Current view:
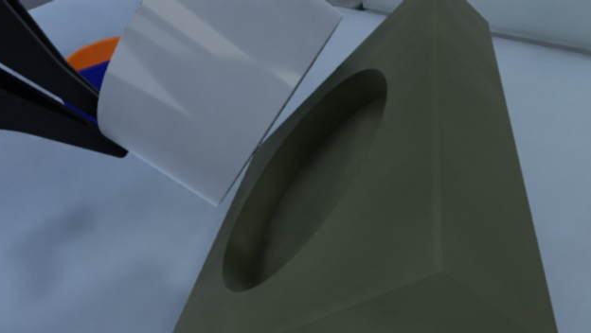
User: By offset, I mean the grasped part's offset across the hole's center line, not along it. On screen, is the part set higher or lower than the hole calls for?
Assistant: higher
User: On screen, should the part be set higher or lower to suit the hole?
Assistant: lower
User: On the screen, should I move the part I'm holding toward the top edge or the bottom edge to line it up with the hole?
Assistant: bottom
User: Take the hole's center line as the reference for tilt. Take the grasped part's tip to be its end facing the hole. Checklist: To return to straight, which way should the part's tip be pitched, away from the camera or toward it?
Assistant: The tip should be pitched 10° away from the camera.
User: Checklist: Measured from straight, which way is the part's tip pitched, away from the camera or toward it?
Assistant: The tip is pitched 10° toward the camera.
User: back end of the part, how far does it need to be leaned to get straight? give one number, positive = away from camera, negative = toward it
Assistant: -10°
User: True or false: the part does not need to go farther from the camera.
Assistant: True
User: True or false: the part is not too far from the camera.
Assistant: False
